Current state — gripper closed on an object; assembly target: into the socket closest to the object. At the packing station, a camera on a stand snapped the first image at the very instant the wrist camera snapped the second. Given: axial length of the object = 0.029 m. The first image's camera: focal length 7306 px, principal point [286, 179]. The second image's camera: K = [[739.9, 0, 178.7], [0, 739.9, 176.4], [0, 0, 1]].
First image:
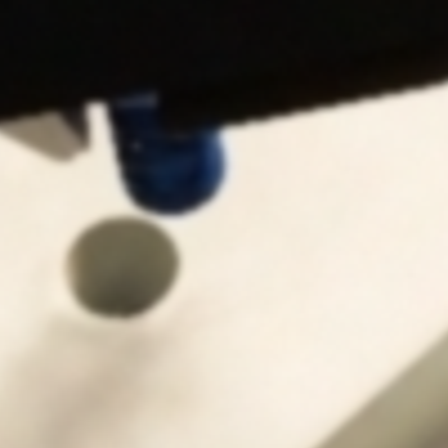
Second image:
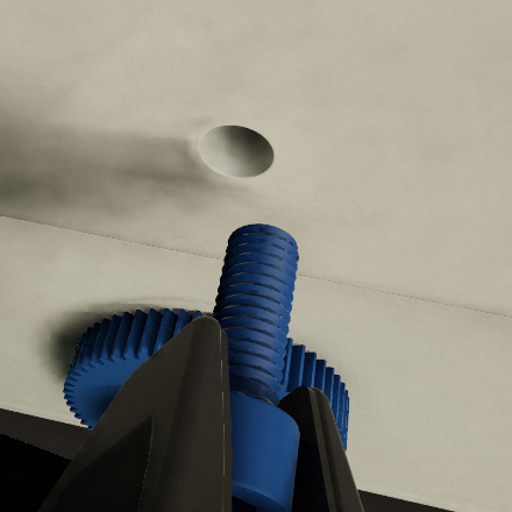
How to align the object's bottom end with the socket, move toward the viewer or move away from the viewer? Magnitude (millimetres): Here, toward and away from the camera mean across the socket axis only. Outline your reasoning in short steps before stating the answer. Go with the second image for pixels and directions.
The second image: leading end at [263, 245], socket at [235, 153]
The first image: leading end at [174, 172], socket at [120, 266]
Let g be the gap along the axis, d the offset away from the second image's camera, and s the offset to the right in the second image
s ≈ 5.2 mm
In the second image it looks 9.5 mm out along the axis: 0.73 g + 0.68 d - 0.03 s = 9.5
In the first image it looks 5.9 mm out along the axis: 0.52 g - 0.75 d + 0.41 s = 5.9
Solving: g = 10.9 mm, d = 2.5 mm
Answer: Toward, 2.5 mm

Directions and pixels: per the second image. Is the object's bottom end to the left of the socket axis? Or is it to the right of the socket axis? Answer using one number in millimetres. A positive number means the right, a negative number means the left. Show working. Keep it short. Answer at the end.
Leading end at [263, 245], socket at [235, 153]
Gap along the axis ≈ 10.8 mm
Pushed straight in, it lands at [275, 175]
Its miss has a component of 43.1 px to the right
Scale that way ≈ 8.25 px/mm
Offset = 43.1 / 8.25 = 5.2 mm
Answer: 5.2

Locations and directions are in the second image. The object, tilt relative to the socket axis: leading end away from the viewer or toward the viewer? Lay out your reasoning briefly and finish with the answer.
Leading end at [263, 245]
20 mm back along its center line: [234, 413]
If it were straight, that would be at [235, 411]
The difference has a component of 2.8 px away from the viewer
At about 4.39 px/mm, that's 2.8 / 4.39 = 0.6 mm
Its back end leans asin(0.6 / 20) = 2° that way, so its leading end points toward the viewer
Answer: Toward
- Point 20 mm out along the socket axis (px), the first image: [84, 132]
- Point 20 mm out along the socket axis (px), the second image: [205, 291]
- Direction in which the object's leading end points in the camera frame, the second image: [0.21, -0.76, 0.62]
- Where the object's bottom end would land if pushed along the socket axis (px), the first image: [192, 244]
